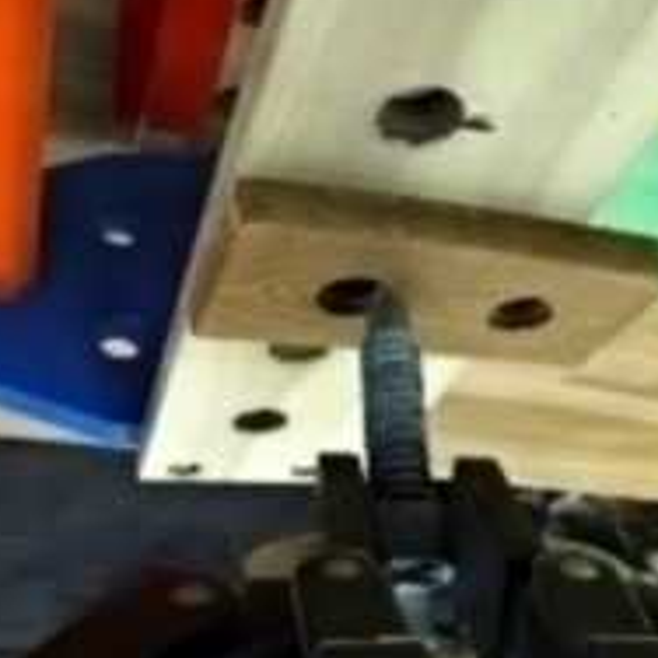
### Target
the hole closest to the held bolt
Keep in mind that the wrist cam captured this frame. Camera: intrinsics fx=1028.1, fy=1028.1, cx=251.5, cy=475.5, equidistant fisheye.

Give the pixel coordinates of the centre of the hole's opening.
[352, 297]

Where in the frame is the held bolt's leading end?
[387, 309]

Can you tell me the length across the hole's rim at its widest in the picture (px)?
71 px

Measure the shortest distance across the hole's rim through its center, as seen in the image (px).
35 px

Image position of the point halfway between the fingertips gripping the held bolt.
[401, 510]

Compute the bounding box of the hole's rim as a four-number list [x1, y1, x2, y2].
[316, 279, 387, 315]

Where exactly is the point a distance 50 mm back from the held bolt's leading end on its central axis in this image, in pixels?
[403, 564]

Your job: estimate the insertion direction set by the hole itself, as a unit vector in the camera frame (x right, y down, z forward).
[-0.07, -0.93, 0.35]

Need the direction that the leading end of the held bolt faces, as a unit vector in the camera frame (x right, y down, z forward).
[0.01, -0.91, 0.42]

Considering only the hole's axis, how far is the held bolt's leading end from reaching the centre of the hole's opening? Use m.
0.0022 m

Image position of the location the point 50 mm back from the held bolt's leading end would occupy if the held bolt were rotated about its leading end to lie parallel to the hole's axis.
[420, 569]

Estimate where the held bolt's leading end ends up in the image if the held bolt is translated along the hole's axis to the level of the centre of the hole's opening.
[385, 299]

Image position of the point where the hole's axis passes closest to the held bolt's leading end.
[353, 307]

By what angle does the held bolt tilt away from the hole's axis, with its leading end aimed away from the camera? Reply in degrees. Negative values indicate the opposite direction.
5

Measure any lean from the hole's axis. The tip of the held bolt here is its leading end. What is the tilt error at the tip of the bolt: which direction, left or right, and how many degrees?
Right, 3°

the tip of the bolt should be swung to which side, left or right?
left

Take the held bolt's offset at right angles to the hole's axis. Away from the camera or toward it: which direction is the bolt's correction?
Toward the camera.

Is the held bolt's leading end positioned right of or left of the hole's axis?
Right

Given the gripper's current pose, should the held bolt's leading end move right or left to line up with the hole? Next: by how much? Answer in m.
Left, 0.0062 m
